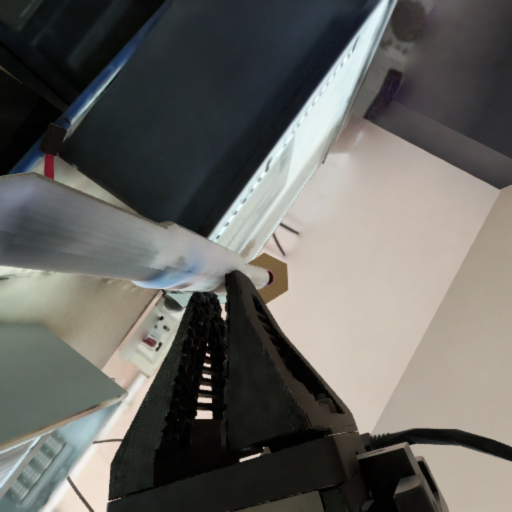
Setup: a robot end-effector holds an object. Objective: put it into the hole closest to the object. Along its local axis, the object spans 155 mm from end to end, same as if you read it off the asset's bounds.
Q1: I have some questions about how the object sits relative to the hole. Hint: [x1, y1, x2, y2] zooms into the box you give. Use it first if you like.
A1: [200, 230, 300, 330]
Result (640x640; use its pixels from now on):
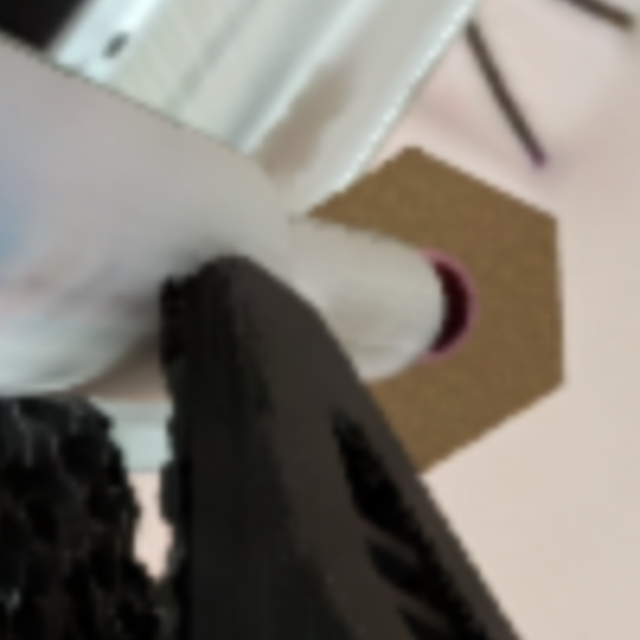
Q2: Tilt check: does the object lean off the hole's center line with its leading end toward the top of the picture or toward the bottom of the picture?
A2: Down
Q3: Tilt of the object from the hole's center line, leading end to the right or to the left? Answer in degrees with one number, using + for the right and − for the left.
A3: 14
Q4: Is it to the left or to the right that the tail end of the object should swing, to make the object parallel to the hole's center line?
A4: Right
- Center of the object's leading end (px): [372, 308]
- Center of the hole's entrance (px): [418, 307]
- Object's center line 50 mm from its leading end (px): [165, 255]
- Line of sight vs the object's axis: 21 degrees
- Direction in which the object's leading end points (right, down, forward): [0.36, 0.17, 0.92]
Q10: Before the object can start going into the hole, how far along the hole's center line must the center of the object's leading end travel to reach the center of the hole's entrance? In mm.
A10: Hard to tell when looking along the axis: roughly 117 to 151 mm. A look from the side would help.
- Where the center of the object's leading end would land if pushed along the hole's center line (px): [455, 313]
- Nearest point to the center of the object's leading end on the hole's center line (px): [309, 297]
